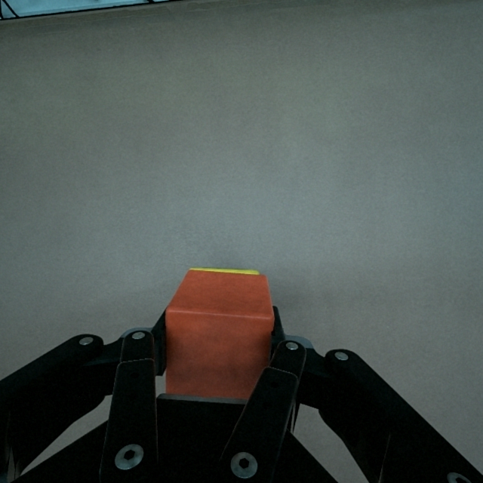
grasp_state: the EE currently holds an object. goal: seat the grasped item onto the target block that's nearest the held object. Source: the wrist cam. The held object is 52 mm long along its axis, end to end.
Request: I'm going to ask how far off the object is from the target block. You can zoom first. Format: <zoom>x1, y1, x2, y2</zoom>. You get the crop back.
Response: <zoom>130, 200, 300, 370</zoom>
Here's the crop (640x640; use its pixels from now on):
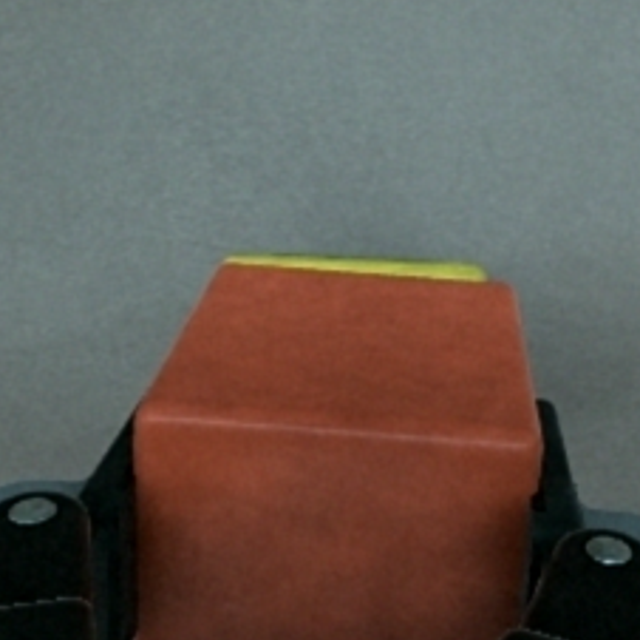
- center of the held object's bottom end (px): (358, 405)
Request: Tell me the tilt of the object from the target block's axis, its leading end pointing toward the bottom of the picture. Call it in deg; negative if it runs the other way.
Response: -20
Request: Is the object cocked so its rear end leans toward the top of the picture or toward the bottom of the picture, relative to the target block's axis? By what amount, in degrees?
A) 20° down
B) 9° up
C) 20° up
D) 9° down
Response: A
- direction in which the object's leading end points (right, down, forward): [0.02, -0.25, 0.97]
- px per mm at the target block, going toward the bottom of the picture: 5.5
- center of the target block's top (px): (348, 392)
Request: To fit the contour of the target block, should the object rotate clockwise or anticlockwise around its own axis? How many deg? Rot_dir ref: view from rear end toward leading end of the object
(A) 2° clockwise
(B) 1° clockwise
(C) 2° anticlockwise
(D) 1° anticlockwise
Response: C
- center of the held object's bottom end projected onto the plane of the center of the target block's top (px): (361, 395)
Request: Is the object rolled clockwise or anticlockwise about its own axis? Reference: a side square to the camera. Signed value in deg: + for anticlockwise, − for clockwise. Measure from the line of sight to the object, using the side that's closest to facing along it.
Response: 5
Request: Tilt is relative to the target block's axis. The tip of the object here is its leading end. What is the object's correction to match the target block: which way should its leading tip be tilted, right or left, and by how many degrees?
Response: Left, 2 degrees
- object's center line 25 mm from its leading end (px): (346, 486)
